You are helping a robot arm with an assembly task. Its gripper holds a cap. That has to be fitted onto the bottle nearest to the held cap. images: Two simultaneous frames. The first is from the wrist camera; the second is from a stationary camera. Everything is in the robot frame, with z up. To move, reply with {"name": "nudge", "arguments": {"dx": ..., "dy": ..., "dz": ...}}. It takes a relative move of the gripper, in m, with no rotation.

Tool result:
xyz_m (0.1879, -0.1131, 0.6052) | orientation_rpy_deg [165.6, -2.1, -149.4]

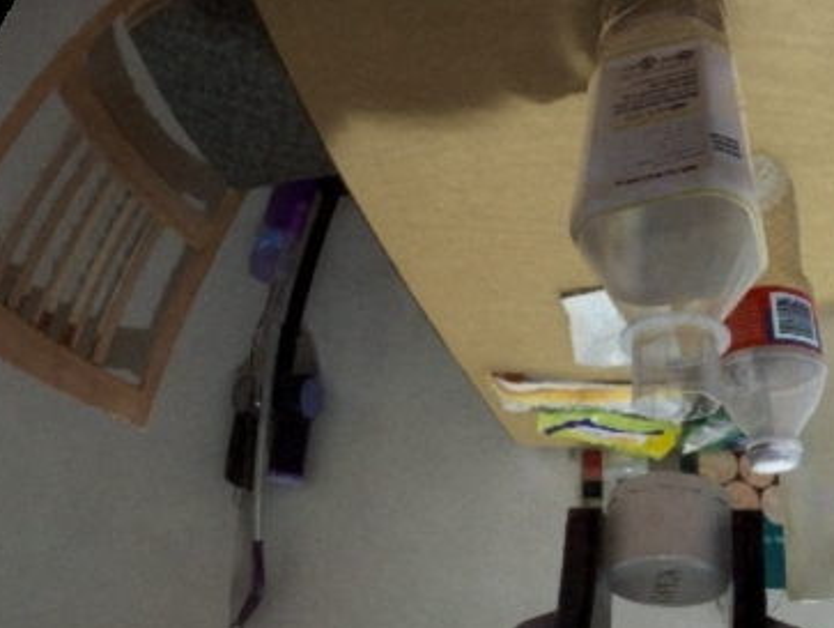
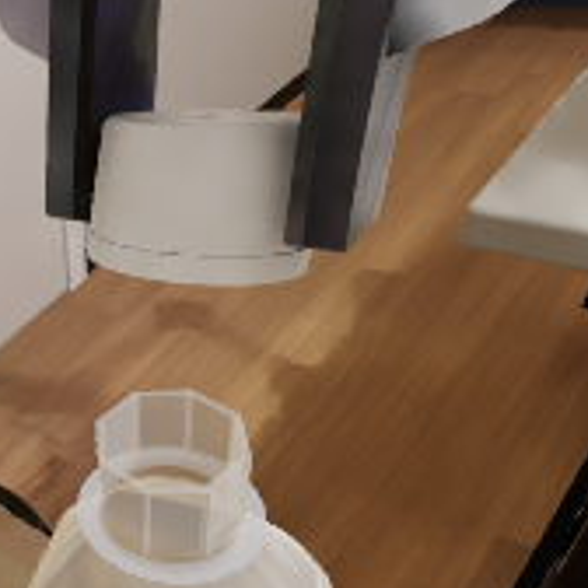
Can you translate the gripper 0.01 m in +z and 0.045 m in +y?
{"name": "nudge", "arguments": {"dx": 0.0000, "dy": 0.0450, "dz": 0.0100}}

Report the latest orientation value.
[165.6, -2.1, -149.4]

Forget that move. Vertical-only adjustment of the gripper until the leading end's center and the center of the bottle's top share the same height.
{"name": "nudge", "arguments": {"dx": 0.0000, "dy": 0.0000, "dz": -0.0296}}
